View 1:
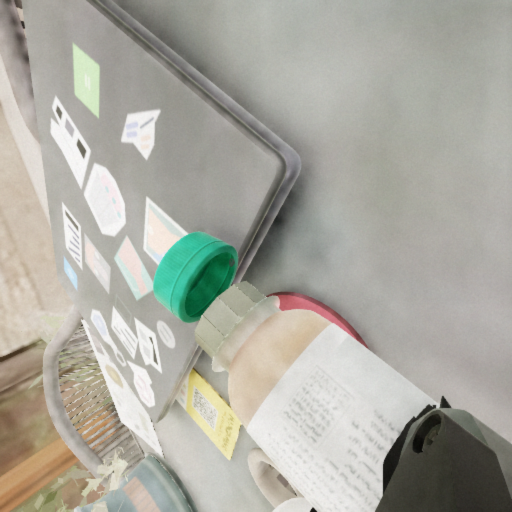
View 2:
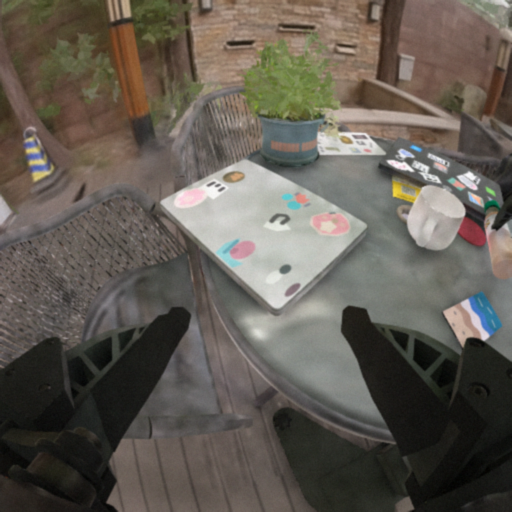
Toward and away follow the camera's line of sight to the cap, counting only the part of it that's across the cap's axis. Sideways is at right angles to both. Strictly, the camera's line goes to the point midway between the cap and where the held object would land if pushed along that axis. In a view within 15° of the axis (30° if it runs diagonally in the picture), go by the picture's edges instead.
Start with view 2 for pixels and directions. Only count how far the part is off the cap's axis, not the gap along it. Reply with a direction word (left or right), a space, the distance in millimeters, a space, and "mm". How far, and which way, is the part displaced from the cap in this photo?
left 2.2 mm

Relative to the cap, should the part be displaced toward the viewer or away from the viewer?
Away from the viewer

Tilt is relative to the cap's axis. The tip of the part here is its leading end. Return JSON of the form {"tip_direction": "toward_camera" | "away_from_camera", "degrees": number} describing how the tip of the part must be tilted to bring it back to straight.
{"tip_direction": "toward_camera", "degrees": 8}

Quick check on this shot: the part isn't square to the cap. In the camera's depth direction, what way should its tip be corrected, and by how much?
Toward the camera, 8°
